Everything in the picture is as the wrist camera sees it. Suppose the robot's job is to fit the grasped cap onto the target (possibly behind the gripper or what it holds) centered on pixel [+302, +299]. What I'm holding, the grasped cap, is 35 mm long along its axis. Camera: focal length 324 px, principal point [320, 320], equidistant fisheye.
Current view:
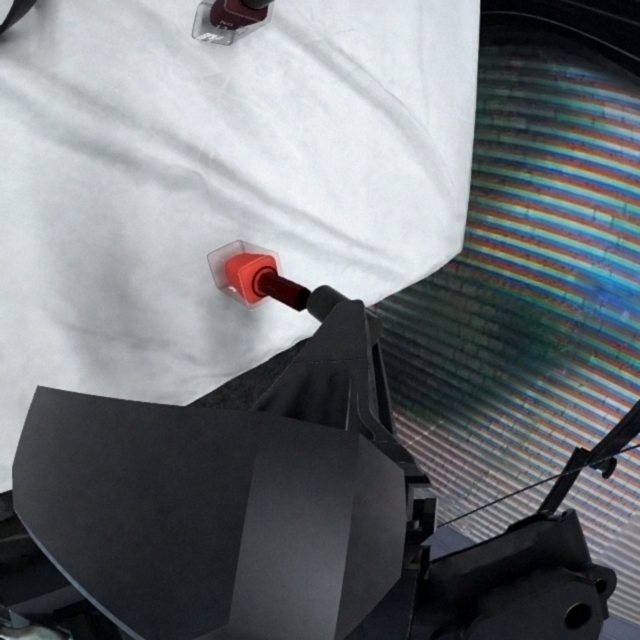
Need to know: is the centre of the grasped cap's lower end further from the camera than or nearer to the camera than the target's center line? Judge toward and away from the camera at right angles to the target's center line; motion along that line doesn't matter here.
Further

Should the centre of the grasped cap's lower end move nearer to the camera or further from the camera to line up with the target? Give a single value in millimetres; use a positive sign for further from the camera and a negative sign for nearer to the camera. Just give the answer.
-5.2

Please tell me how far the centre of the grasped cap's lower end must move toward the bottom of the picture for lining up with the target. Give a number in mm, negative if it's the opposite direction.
3.4

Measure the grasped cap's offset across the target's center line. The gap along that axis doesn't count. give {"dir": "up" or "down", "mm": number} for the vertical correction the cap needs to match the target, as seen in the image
{"dir": "down", "mm": 3.4}

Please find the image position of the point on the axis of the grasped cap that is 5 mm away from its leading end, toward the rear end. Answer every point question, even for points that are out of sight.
[326, 304]

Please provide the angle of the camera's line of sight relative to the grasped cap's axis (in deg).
47 degrees

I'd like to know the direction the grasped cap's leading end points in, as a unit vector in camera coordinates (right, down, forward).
[-0.59, -0.47, 0.65]

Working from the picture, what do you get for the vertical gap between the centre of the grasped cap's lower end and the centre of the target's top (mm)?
6.3 mm

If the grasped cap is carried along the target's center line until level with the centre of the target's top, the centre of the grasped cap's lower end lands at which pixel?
[311, 296]
